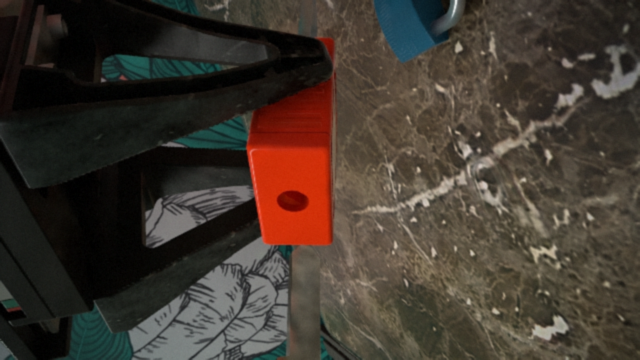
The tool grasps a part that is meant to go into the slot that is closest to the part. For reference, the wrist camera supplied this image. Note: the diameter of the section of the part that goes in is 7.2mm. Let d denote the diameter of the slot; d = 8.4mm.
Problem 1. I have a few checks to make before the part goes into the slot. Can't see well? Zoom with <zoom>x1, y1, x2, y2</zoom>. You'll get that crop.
<zoom>230, 150, 440, 360</zoom>
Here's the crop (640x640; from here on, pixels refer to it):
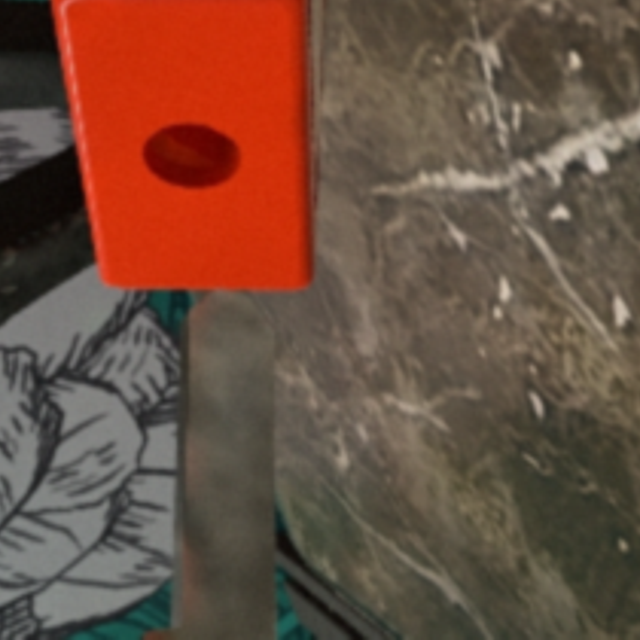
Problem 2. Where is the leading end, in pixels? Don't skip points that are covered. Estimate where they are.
(227, 296)
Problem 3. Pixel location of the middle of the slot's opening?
(191, 156)
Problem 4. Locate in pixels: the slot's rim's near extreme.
(194, 122)
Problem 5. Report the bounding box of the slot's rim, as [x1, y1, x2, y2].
[142, 123, 241, 188]
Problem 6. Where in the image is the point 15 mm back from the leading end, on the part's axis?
(225, 464)
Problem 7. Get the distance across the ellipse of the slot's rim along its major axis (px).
99
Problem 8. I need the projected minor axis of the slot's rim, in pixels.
64
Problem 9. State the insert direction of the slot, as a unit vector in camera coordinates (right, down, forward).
[0.04, -0.73, 0.69]
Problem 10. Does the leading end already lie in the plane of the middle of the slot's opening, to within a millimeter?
No
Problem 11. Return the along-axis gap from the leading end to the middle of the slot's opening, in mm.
14.5
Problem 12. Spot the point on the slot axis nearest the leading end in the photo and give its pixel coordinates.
(178, 293)
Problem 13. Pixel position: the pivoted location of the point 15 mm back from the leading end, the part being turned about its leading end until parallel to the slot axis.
(215, 460)
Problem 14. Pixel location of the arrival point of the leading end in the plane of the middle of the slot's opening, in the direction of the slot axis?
(237, 159)
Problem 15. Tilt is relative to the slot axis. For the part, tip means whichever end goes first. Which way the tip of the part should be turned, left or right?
It should be turned to the right.
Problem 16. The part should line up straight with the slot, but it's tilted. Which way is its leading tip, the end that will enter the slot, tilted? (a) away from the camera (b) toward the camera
b
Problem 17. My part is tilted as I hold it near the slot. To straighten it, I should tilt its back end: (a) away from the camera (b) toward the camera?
b
